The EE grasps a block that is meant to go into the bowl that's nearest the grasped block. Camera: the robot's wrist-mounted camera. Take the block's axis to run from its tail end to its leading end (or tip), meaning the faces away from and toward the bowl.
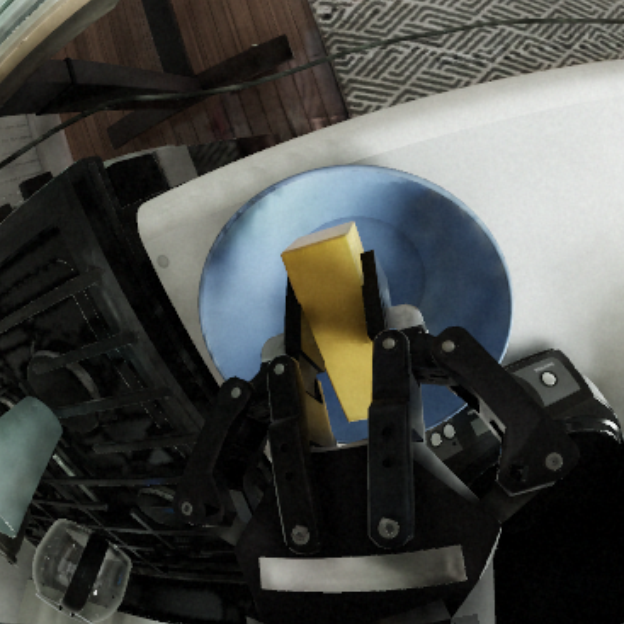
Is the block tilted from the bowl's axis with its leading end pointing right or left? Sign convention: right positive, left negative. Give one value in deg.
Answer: 4

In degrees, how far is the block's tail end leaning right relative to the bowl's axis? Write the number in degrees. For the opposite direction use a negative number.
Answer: -4

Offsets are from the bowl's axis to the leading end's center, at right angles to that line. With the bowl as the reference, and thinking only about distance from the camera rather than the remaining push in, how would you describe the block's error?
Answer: Closer to the camera than the target

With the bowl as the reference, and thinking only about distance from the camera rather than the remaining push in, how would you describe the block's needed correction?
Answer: Further from the camera

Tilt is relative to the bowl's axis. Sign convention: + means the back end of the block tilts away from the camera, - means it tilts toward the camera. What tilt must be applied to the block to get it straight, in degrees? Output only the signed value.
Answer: +4

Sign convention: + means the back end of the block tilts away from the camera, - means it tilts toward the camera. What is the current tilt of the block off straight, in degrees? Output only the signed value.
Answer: -4
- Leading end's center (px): (353, 312)
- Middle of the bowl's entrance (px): (355, 333)
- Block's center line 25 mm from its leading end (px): (347, 337)
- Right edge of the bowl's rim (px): (507, 335)
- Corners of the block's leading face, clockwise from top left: (296, 237), (354, 220), (404, 377), (353, 389)
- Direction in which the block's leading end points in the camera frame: [0.05, -0.30, 0.95]
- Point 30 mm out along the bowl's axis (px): (354, 368)
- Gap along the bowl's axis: 12.5 mm
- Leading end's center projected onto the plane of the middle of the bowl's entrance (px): (353, 300)
